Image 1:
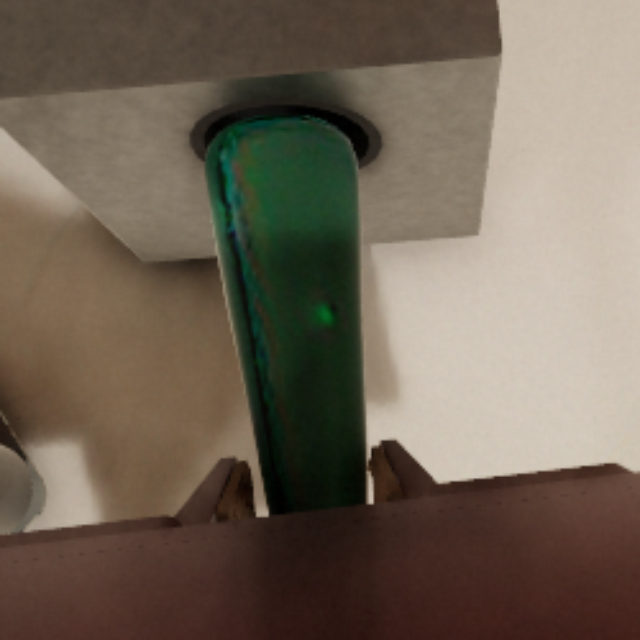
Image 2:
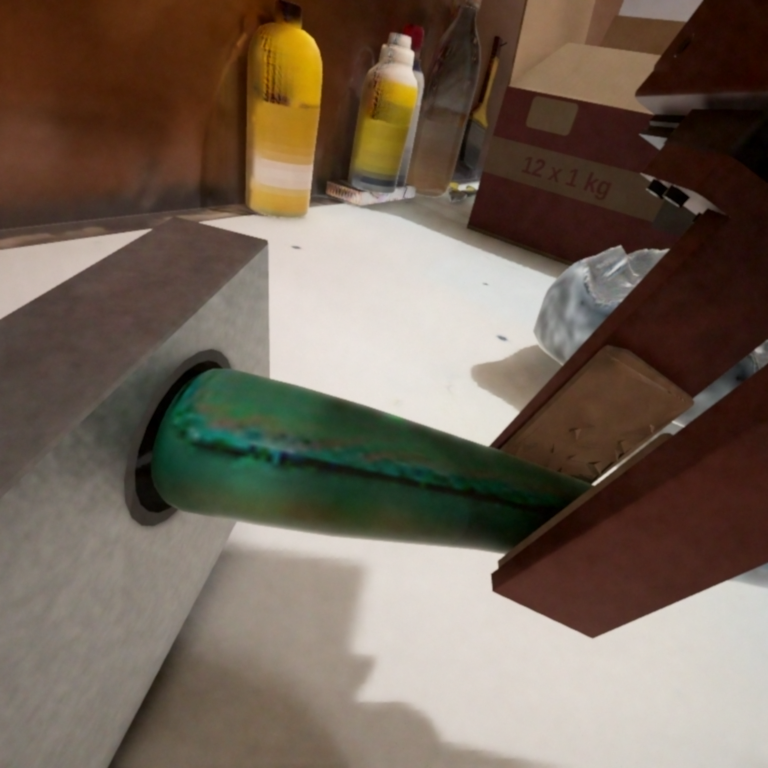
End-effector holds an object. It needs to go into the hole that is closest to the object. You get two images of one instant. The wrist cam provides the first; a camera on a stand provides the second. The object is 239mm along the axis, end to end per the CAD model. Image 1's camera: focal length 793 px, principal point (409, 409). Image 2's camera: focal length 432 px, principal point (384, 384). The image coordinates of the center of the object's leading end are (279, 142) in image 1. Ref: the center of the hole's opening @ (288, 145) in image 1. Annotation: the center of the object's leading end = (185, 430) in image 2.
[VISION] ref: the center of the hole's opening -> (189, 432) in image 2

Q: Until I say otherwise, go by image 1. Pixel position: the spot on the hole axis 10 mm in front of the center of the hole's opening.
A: (290, 188)
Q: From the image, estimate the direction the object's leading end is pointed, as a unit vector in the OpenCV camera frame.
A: [-0.13, -0.98, 0.16]
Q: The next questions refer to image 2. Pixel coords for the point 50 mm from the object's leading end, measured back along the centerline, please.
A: (417, 482)
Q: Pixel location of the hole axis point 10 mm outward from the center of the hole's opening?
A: (233, 444)
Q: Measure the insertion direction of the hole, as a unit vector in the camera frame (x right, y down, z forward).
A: [-0.97, -0.26, 0.04]
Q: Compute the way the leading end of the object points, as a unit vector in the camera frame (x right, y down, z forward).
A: [-0.98, -0.22, 0.00]
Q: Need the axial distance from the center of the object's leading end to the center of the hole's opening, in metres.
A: 0.0004 m
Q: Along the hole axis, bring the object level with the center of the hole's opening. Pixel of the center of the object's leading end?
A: (184, 430)
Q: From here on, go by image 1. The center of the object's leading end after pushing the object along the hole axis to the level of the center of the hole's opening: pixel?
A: (279, 140)
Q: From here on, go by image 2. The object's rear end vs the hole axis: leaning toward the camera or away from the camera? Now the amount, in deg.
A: away, 2°
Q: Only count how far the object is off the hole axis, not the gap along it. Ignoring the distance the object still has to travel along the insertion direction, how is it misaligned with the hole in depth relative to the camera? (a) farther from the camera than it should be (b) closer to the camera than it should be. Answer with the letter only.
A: b
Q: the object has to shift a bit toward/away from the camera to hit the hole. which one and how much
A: away, 2.8 mm
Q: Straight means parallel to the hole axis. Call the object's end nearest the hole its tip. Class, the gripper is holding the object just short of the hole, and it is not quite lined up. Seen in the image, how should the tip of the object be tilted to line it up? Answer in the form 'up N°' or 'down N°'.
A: up 3°
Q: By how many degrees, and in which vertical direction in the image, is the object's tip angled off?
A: 3° down
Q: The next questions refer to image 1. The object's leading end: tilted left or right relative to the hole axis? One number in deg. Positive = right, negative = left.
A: -3
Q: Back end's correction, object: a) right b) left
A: b
